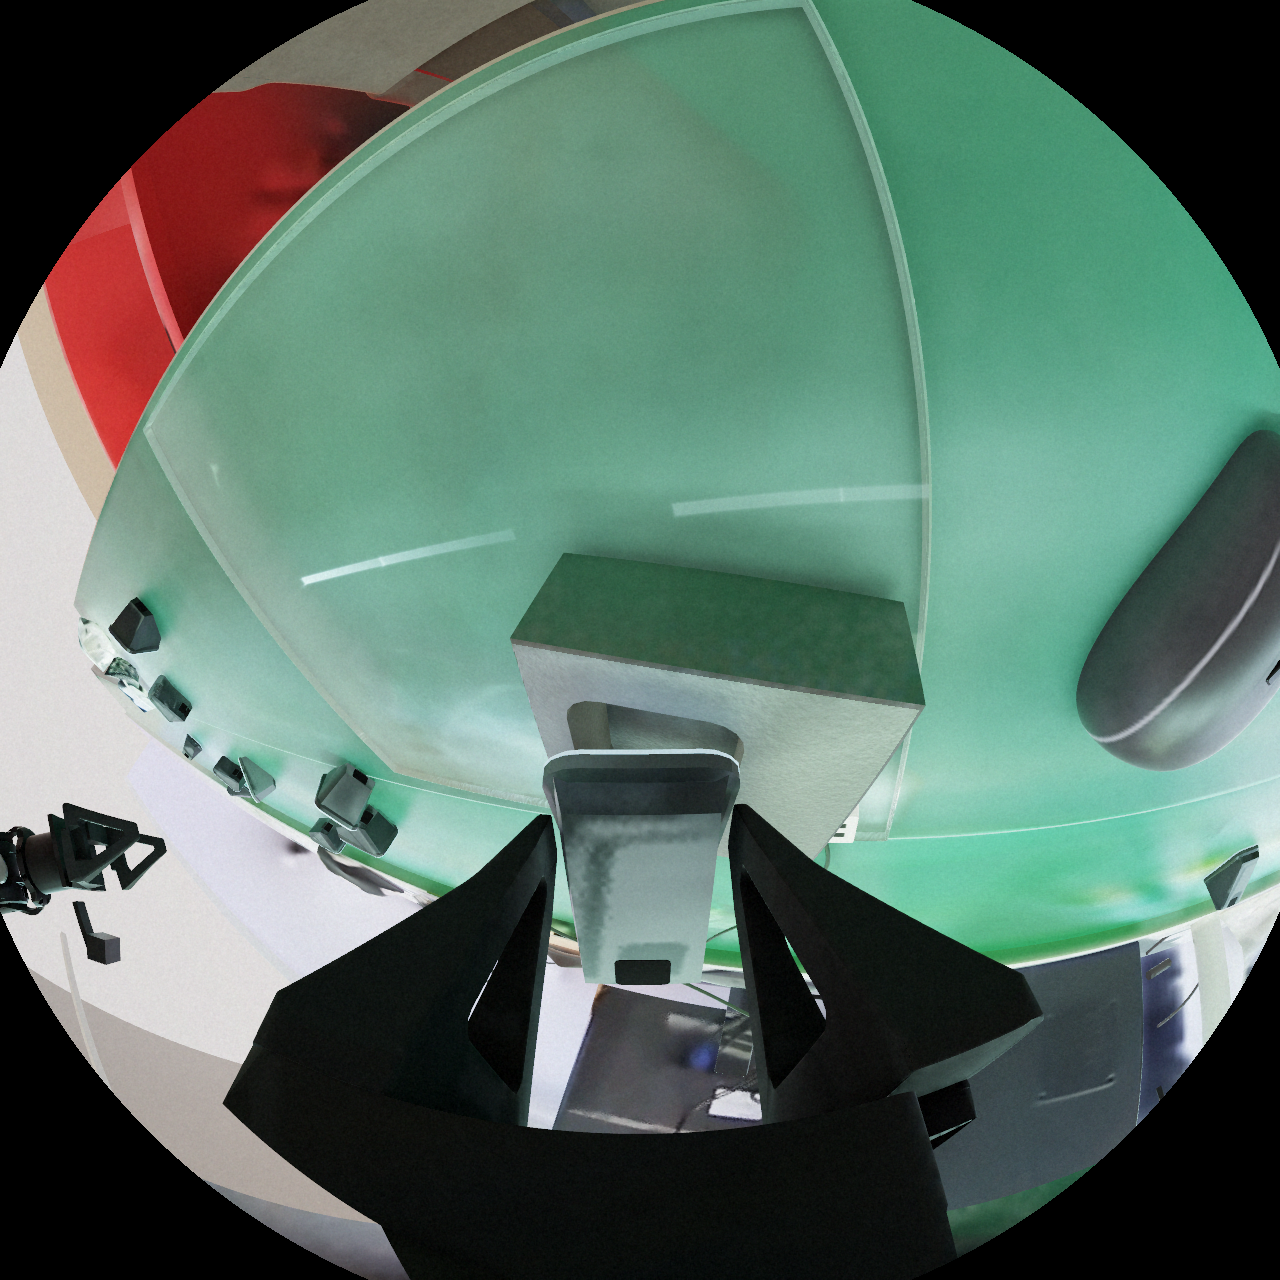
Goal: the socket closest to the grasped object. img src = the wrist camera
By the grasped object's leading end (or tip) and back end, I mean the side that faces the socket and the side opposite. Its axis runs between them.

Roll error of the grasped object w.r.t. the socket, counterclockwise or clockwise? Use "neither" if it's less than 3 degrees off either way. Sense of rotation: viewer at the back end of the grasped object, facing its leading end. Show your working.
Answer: Across its leading end, its midline runs from [560, 813] to [723, 812]
Matched to the socket, that would run from [560, 814] to [723, 812]
So it's rolled about 1° clockwise
Answer: neither
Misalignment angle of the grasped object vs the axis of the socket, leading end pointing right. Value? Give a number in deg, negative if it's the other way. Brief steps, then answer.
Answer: Leading end at [641, 814]
30 mm back along its center line: [642, 922]
If it were straight, that would be at [611, 918]
The difference has a component of 30.2 px right
At about 4.12 px/mm, that's 30.2 / 4.12 = 7.3 mm
Its back end leans asin(7.3 / 30) = 14° that way, so its leading end points left
Answer: -14
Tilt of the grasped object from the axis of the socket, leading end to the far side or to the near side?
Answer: Far side
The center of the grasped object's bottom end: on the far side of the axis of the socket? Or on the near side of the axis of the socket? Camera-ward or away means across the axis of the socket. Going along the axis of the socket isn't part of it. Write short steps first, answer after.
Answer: Leading end at [641, 814], socket at [653, 785]
Gap along the axis ≈ 11.4 mm
Pushed straight in, it lands at [651, 779]
Its miss has a component of 5.2 px to the near side
Scale that way ≈ 1.6 px/mm
Offset = 5.2 / 1.6 = 3.2 mm
Answer: Near side
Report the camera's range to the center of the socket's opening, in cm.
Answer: 14.0 cm
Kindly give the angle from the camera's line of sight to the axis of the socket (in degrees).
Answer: 63
